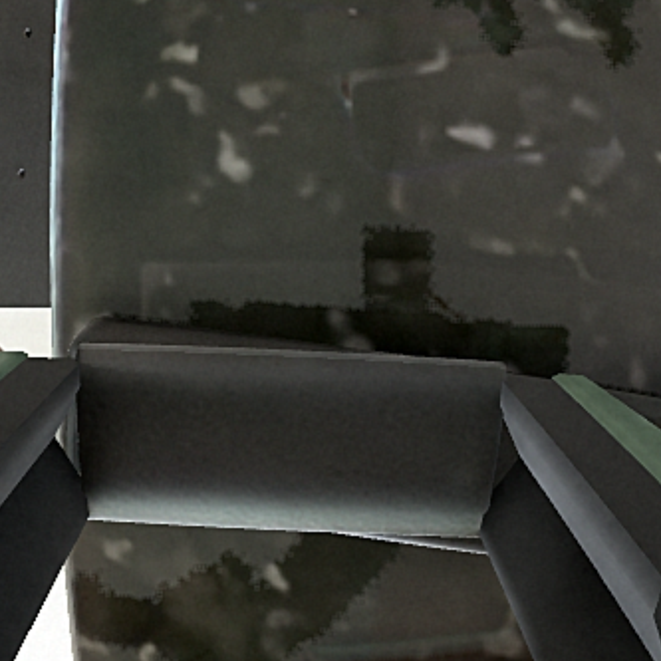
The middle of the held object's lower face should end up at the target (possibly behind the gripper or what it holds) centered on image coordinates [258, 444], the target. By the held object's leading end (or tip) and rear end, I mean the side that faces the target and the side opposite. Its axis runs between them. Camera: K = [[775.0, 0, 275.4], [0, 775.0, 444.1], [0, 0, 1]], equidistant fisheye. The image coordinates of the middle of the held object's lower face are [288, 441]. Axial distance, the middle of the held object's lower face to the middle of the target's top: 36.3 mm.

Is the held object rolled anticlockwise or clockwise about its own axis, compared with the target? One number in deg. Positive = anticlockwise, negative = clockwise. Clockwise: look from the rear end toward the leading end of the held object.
+4
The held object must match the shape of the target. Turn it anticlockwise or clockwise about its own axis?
Clockwise
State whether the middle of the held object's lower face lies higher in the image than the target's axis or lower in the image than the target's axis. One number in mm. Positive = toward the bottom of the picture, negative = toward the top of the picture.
-9.0
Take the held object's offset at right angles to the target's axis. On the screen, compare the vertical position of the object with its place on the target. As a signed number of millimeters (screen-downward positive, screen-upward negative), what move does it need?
+9.0 mm
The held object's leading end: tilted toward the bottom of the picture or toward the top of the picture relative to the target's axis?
Up
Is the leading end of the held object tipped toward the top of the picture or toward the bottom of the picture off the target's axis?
Up
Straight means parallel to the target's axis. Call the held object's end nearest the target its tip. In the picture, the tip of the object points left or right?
left
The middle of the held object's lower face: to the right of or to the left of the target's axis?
Right
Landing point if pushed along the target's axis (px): [315, 395]
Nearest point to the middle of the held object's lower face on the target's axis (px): [213, 505]
